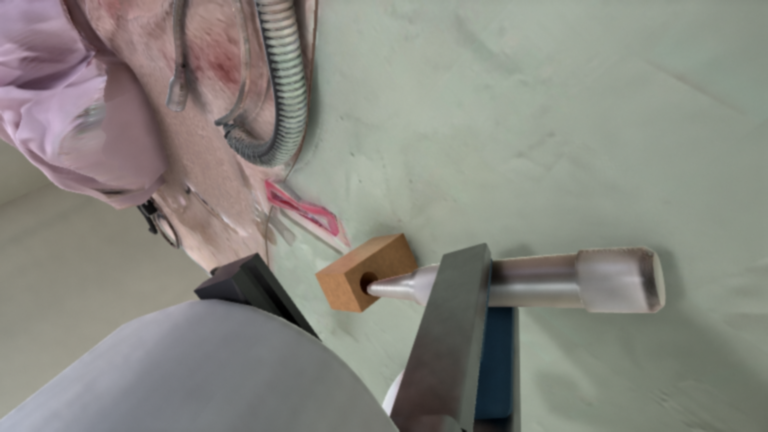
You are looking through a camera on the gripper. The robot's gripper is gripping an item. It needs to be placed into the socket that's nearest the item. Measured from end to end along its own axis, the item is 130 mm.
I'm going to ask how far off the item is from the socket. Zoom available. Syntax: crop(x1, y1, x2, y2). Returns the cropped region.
crop(330, 220, 430, 320)
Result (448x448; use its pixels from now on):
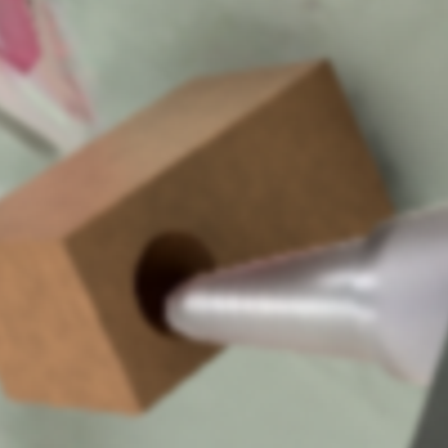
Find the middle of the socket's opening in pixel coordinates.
(177, 284)
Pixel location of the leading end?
(179, 310)
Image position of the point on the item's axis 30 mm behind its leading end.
(367, 303)
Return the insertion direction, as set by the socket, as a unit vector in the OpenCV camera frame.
[-0.62, 0.13, 0.78]
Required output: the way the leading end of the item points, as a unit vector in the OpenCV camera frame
[-0.71, 0.16, 0.69]
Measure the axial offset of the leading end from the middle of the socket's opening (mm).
1 mm
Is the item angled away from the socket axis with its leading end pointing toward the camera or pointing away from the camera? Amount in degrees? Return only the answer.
toward, 7°
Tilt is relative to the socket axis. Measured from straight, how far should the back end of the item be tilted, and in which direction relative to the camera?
7°, toward the camera
